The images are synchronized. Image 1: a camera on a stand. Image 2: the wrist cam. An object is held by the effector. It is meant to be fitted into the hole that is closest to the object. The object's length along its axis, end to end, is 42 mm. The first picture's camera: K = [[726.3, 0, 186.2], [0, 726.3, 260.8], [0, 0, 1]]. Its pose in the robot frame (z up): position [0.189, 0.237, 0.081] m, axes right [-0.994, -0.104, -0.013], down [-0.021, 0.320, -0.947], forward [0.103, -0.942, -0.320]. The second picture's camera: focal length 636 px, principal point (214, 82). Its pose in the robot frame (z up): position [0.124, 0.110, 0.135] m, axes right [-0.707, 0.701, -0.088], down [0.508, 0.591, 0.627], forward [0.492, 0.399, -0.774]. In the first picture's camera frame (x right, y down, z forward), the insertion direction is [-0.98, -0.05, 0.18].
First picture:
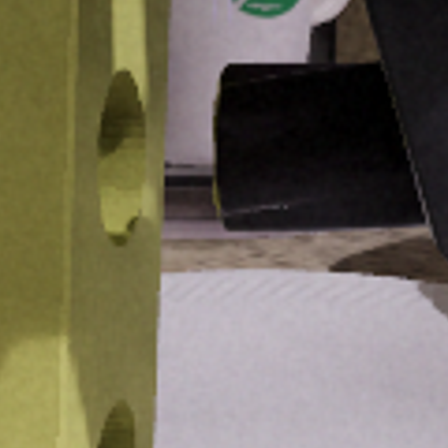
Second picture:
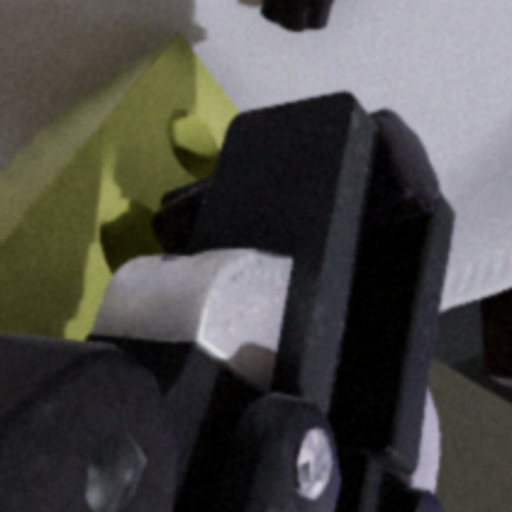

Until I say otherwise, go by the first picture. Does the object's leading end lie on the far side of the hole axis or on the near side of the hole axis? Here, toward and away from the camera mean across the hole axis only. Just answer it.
Near side

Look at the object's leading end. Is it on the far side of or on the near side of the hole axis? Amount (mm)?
1.3 mm to the near side

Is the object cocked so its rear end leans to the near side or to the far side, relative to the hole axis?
Near side

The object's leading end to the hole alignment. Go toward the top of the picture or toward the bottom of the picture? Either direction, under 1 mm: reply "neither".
Down

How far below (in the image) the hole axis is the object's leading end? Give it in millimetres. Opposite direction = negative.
-1.3
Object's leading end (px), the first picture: (215, 149)
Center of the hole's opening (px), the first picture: (124, 160)
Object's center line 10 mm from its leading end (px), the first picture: (316, 146)
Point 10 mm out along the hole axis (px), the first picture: (220, 162)
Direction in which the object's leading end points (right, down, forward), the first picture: [-0.97, -0.01, 0.24]
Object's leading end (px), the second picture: (181, 236)
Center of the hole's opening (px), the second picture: (138, 244)
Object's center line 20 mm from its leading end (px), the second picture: (280, 199)
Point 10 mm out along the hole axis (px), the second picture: (180, 225)
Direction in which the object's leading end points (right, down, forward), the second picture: [-0.79, 0.40, 0.48]
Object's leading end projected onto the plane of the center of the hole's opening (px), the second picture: (141, 255)
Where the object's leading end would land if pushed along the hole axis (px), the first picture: (121, 147)
